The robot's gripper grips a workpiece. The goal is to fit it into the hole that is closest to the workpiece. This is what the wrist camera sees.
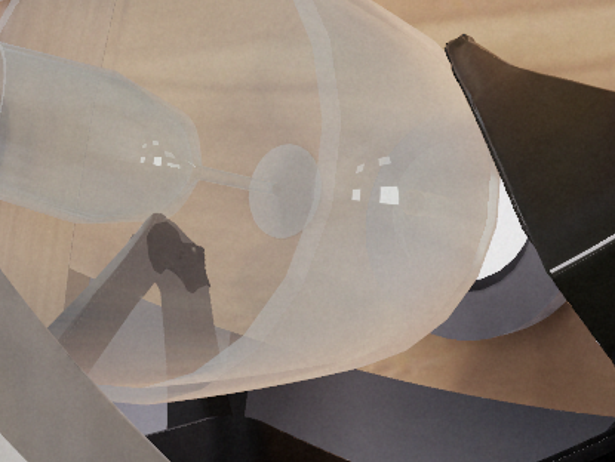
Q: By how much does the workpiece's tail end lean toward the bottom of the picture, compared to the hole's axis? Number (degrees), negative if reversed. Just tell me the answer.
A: 0.8
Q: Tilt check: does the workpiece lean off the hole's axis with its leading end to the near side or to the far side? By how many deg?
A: far side, 13.6°
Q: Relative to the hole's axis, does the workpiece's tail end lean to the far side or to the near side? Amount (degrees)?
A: near side, 13.6°
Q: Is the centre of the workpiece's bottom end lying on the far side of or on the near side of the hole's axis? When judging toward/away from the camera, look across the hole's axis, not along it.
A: near side
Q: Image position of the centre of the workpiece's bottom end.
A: (461,209)
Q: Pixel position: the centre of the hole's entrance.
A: (465,221)
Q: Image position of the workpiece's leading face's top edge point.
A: (473,138)
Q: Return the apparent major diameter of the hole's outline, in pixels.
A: 142 px
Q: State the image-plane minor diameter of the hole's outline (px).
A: 128 px
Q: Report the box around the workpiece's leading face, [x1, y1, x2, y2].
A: [392, 138, 533, 281]
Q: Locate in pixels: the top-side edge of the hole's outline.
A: (477,151)
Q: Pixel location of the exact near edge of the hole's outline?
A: (532,231)
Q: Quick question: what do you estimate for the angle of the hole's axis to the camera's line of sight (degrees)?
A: 25.5°
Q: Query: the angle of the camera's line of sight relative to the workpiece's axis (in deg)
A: 12.4°
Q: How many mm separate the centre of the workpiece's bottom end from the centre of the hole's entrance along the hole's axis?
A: 28 mm
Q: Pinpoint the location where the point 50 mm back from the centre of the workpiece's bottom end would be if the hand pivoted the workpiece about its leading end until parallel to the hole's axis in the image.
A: (398,197)
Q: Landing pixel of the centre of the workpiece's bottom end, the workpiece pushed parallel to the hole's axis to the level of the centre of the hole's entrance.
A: (487,214)
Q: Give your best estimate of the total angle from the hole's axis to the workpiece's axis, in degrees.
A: 13.7°
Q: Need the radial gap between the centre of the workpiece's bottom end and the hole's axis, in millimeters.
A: 11 mm
